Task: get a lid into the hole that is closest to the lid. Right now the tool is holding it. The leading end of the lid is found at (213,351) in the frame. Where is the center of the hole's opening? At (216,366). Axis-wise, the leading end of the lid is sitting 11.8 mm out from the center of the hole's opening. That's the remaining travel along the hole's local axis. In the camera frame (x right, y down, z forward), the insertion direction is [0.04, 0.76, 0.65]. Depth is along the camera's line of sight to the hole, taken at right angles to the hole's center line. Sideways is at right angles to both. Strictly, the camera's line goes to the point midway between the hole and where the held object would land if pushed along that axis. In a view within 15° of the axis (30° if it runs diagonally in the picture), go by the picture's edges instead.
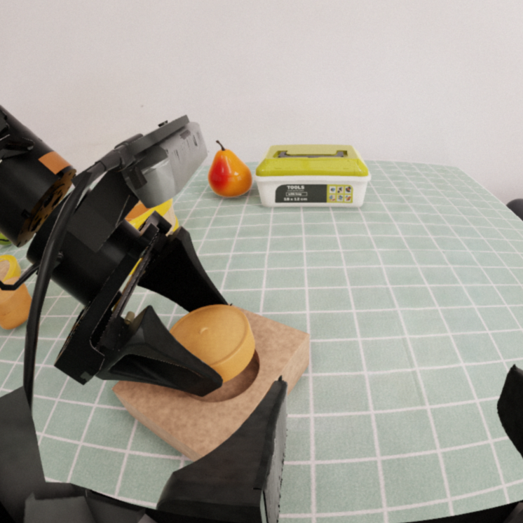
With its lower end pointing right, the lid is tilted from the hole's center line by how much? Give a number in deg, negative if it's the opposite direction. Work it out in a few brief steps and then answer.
Lower end at (213,351)
20 mm back along its center line: (204,332)
If it were straight, that would be at (207,331)
The difference has a component of 3.2 px left
At about 1.47 px/mm, that's 3.2 / 1.47 = 2.2 mm
Its tail end leans asin(2.2 / 20) = 6° that way, so its lower end points right
Answer: 6

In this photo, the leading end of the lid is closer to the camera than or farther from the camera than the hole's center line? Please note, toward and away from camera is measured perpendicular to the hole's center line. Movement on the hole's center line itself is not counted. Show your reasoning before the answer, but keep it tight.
Lower end at (213,351), hole at (216,366)
Gap along the axis ≈ 11.8 mm
Pushed straight in, it lands at (216,361)
Its miss has a component of 4.3 px farther from the camera
Scale that way ≈ 1.03 px/mm
Offset = 4.3 / 1.03 = 4.2 mm
Answer: Farther
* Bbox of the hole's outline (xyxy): [175, 334, 259, 402]
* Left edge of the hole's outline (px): (176,378)
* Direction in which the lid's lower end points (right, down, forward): [0.16, 0.75, 0.65]
